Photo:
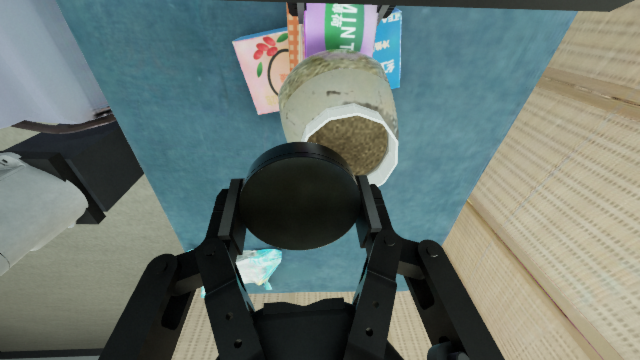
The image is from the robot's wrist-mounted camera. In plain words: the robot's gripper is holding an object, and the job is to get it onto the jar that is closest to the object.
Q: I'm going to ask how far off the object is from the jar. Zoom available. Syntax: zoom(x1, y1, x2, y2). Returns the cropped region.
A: zoom(130, 20, 410, 300)
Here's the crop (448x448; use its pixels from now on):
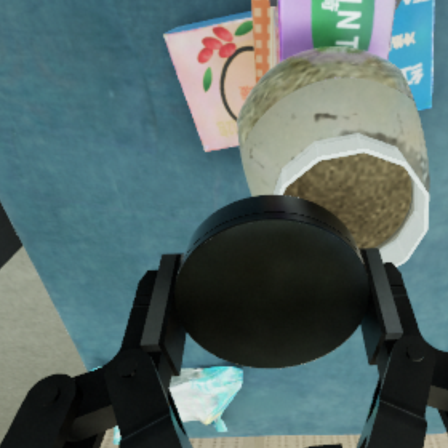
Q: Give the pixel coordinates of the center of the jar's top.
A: (350, 226)
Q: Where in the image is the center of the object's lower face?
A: (273, 274)
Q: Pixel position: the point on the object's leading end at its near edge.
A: (260, 194)
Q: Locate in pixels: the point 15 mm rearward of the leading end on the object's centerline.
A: (274, 301)
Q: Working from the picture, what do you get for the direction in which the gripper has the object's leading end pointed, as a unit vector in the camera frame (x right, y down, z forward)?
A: [-0.09, -0.55, 0.83]
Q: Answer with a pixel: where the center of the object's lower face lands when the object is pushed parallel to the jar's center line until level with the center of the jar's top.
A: (274, 262)
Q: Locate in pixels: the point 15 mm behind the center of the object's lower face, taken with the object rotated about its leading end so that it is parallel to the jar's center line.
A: (272, 303)
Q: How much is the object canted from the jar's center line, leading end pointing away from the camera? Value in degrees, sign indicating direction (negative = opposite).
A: 3.6
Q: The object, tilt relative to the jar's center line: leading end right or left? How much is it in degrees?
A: Left, 3.4°
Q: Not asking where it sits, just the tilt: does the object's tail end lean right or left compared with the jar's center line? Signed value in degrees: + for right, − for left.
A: 3.4
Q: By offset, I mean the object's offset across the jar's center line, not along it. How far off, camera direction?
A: 13.7 mm too far from the camera.
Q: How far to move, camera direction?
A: 13.7 mm toward the camera.
